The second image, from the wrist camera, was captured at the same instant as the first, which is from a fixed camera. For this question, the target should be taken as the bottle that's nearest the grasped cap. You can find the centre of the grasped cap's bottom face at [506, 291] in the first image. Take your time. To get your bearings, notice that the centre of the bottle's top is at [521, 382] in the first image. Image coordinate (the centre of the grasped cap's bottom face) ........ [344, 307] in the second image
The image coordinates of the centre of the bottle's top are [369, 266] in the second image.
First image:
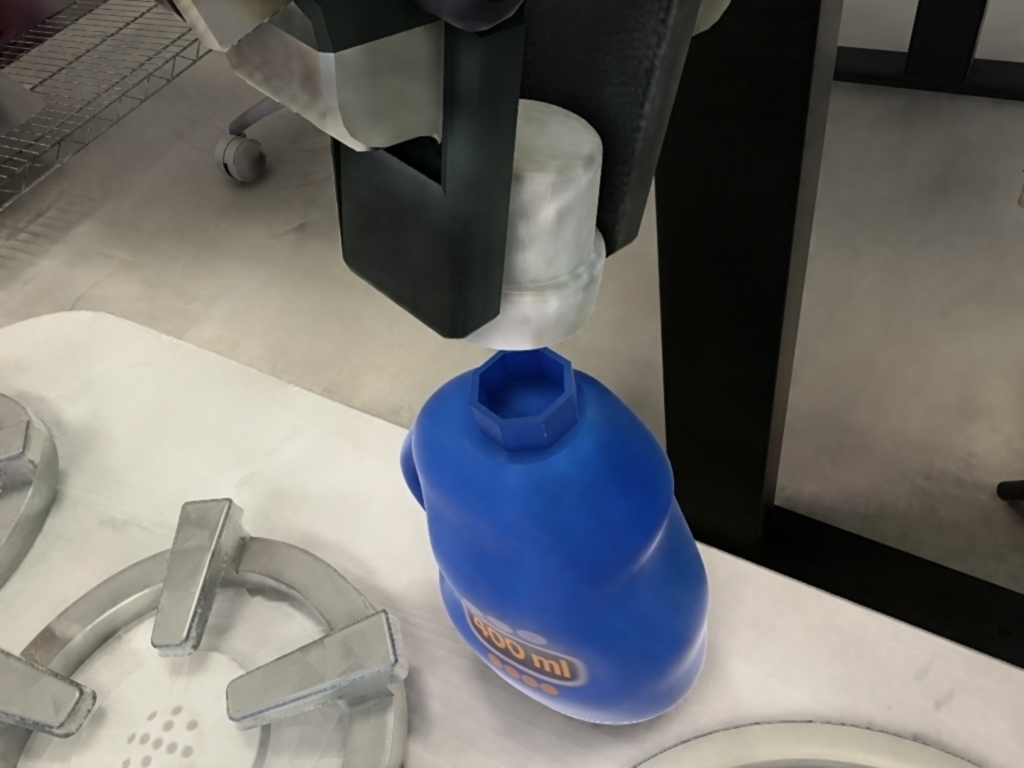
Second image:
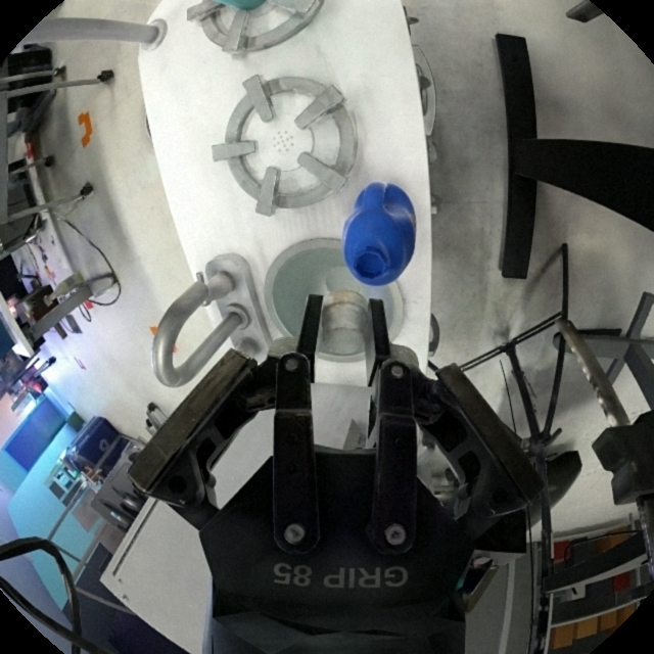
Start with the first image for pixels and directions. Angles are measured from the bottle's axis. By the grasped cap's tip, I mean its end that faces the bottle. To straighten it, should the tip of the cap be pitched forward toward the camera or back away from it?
The tip should be pitched back away from the camera.

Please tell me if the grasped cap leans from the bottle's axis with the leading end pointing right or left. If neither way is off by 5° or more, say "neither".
left

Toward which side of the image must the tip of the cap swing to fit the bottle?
Right

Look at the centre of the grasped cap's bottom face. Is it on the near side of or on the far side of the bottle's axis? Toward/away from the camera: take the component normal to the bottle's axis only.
near side

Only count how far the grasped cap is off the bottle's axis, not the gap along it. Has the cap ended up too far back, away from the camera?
No
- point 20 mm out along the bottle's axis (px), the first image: [500, 302]
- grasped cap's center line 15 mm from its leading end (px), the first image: [515, 196]
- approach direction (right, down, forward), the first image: [0.17, 0.64, 0.75]
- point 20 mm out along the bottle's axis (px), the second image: [363, 281]
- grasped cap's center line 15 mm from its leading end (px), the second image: [343, 328]
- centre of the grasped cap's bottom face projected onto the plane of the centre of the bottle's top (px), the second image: [356, 279]
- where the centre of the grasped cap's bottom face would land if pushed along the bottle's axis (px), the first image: [540, 433]

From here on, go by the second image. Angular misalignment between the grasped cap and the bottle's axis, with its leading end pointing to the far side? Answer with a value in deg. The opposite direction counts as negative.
-5

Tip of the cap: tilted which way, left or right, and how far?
14° to the left
